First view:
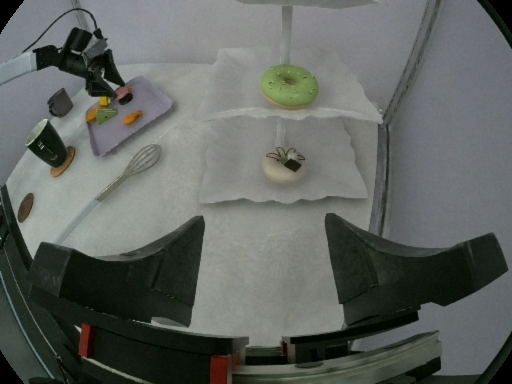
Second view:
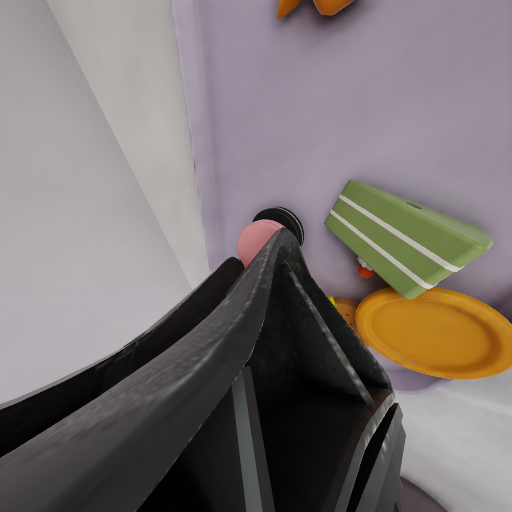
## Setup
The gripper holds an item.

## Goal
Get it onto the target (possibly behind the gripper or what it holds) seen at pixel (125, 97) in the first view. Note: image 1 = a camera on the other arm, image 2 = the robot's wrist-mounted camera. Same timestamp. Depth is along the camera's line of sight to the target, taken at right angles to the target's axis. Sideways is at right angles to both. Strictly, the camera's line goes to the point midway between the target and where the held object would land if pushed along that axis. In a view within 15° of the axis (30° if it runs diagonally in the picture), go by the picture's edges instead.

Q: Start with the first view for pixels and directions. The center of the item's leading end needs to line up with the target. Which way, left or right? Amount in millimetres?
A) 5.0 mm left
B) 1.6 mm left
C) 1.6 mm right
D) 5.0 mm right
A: D
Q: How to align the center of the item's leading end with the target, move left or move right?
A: right
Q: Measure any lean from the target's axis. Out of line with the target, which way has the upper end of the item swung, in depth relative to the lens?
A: Toward the lens
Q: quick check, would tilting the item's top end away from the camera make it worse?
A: no
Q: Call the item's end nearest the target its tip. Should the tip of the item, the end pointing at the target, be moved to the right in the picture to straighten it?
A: No
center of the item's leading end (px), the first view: [121, 94]
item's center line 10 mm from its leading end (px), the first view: [120, 92]
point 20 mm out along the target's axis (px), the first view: [122, 92]
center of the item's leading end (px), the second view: [268, 248]
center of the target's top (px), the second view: [272, 237]
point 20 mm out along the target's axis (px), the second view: [259, 247]
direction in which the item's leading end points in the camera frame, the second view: [0.48, -0.39, 0.78]
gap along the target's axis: 14.2 mm
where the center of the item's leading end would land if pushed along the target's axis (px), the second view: [277, 241]
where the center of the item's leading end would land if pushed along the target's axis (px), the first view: [123, 98]
